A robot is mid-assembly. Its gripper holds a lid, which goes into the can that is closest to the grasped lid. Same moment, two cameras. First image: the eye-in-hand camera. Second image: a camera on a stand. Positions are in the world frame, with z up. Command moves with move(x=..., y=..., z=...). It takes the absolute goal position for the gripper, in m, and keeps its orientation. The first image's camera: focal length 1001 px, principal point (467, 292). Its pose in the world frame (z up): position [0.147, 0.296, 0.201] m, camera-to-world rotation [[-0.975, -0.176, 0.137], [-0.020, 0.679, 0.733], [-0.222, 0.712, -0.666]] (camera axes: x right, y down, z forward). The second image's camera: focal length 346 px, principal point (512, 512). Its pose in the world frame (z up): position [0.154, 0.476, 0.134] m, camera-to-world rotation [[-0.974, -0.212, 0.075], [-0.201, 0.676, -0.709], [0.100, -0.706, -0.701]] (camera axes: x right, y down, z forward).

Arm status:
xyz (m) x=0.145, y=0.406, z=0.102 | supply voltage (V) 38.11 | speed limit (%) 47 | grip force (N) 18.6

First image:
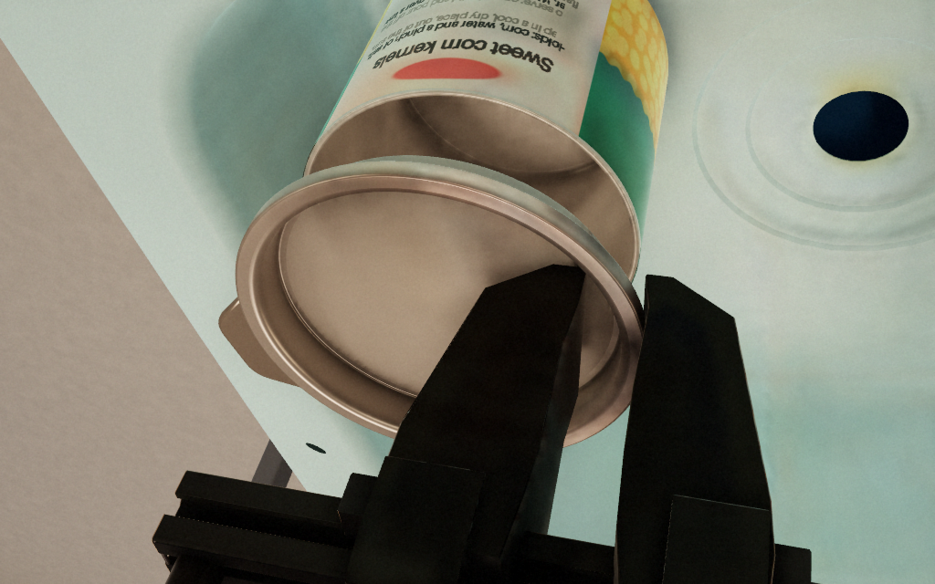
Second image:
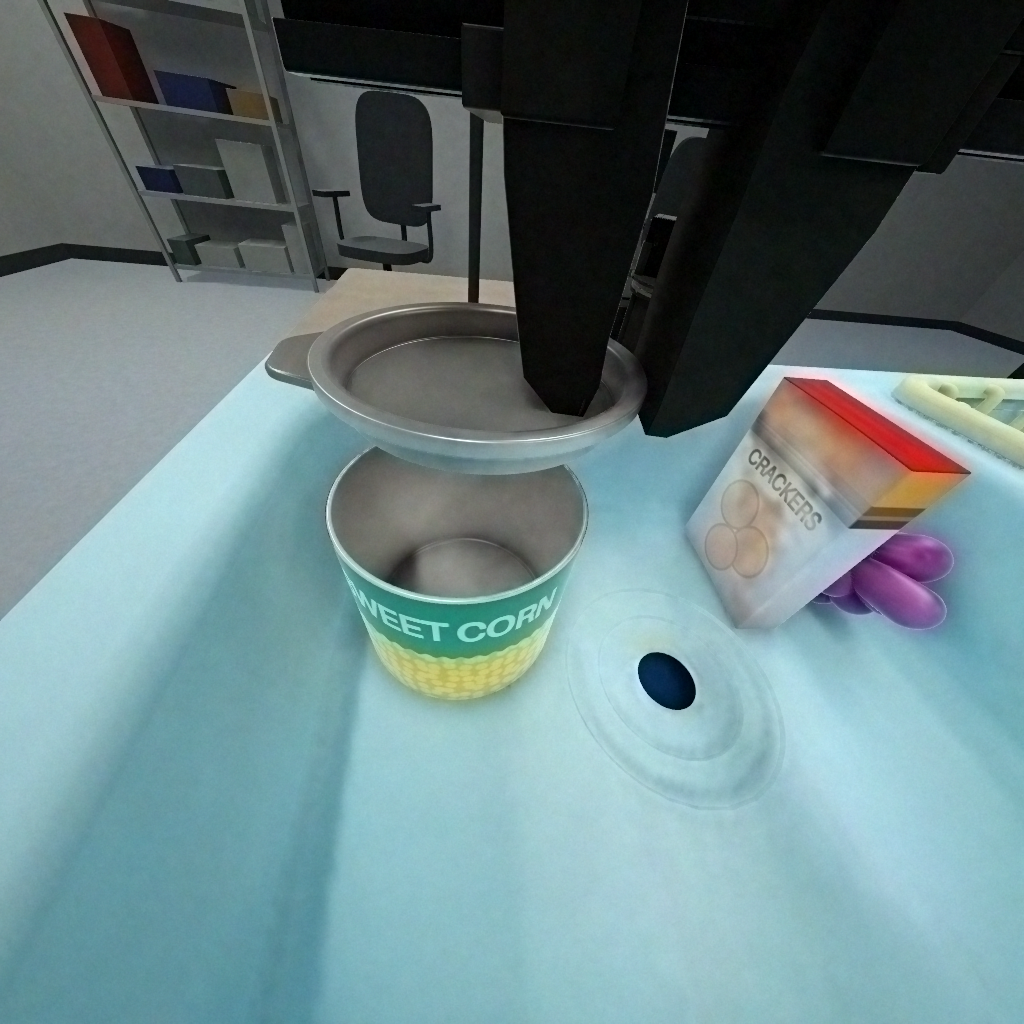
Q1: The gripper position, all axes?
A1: x=0.145, y=0.406, z=0.102
